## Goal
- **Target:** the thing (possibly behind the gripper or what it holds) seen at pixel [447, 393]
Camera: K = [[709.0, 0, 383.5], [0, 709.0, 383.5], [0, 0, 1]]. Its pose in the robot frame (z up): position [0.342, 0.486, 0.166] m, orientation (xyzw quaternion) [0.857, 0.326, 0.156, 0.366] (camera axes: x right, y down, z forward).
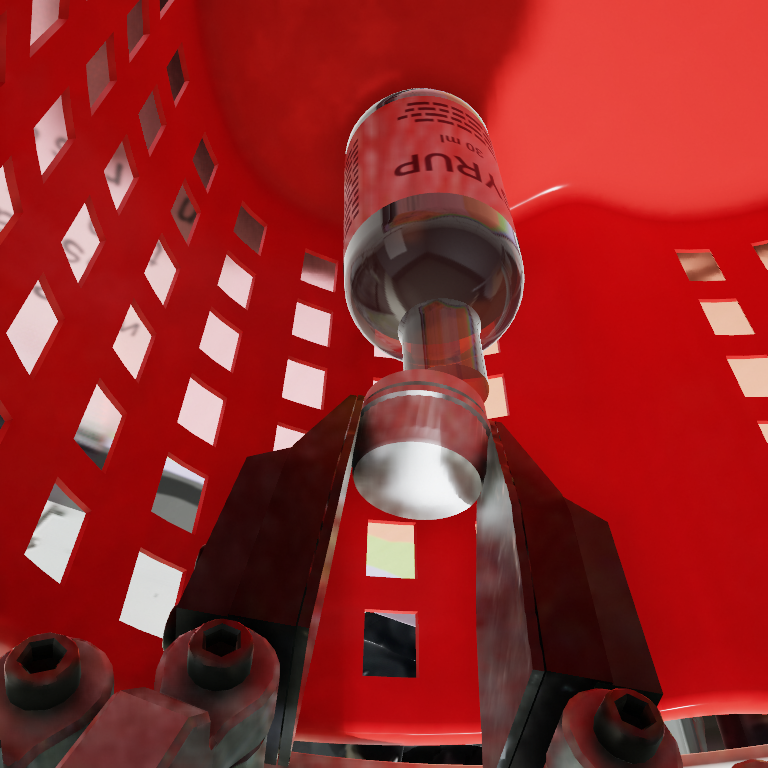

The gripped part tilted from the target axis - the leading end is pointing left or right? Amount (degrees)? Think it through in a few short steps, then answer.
Leading end at (424, 412)
10 mm back along its center line: (419, 457)
If it were straight, that would be at (428, 458)
The difference has a component of 8.6 px left
At about 6.2 px/mm, that's 8.6 / 6.2 = 1.4 mm
Its back end leans asin(1.4 / 10) = 8° that way, so its leading end points right
=> 8 degrees right

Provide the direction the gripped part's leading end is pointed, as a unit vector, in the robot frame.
[0.12, 0.08, -0.99]

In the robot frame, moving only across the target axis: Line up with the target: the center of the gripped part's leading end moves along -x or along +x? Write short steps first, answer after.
Move right ≈ 4.2 mm, along [0.65, 0.76, 0.00]
Move to the far side ≈ -1.5 mm, along [0.76, -0.65, 0.00]
x: 4.2 × 0.65 + -1.5 × 0.76 = 1.6 mm
=> +x

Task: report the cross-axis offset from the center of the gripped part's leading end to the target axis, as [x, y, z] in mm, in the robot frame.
[1.6, 4.2, 0.0]

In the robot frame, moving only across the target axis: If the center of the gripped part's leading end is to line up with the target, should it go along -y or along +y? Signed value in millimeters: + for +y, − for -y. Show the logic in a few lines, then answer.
Move right ≈ 4.2 mm, along [0.65, 0.76, 0.00]
Move to the far side ≈ -1.5 mm, along [0.76, -0.65, 0.00]
y: 4.2 × 0.76 + -1.5 × -0.65 = 4.2 mm
=> 4.2

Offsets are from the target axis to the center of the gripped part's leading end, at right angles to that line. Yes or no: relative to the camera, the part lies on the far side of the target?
Yes

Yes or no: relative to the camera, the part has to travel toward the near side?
Yes

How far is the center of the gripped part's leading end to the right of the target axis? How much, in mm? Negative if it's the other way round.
-4.2

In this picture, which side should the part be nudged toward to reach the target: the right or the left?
It should be nudged toward the right.
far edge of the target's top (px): (449, 420)
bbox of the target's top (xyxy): [405, 364, 488, 420]
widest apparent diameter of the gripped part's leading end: 125 px
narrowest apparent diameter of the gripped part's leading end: 84 px
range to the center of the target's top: 12.2 cm
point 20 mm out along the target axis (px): (458, 490)
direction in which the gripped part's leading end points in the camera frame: [0.11, -0.71, 0.70]
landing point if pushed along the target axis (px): (423, 401)
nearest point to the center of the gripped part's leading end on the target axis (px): (448, 403)
